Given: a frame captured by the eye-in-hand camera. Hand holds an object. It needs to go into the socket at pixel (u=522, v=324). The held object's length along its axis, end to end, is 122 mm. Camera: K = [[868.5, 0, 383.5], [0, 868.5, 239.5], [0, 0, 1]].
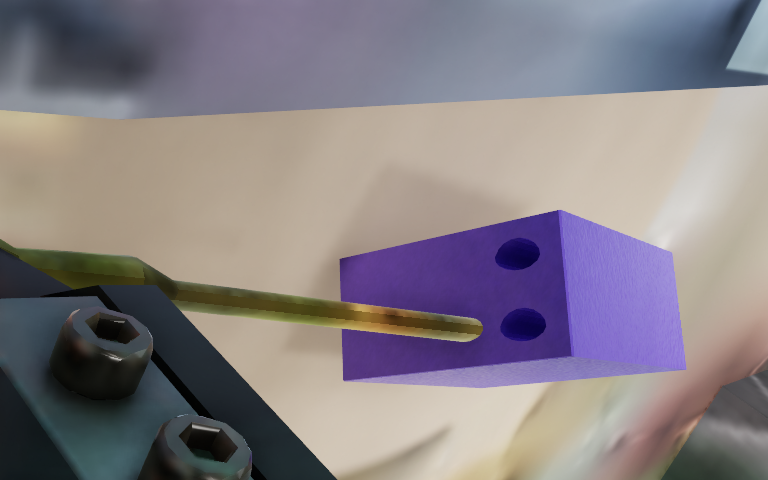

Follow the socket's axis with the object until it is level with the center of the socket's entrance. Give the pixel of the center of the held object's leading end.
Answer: (541, 340)
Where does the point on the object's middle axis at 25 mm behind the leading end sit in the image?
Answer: (325, 311)
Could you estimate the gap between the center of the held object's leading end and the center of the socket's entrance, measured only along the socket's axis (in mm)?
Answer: 21.3
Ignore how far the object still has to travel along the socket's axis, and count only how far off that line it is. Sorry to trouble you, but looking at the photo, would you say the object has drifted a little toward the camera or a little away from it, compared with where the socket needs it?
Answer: toward
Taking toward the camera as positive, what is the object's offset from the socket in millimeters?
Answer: 3.9 mm
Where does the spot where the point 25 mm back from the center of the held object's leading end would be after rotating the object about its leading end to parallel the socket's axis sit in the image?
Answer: (353, 314)
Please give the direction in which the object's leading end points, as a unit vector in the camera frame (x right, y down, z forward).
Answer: [0.78, 0.16, 0.61]
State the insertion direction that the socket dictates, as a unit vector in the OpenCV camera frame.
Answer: [0.63, 0.16, 0.76]
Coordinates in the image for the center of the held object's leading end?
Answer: (468, 330)
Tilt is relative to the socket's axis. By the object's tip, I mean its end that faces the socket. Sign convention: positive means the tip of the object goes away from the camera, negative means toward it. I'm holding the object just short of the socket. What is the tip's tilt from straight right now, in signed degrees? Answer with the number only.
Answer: -12
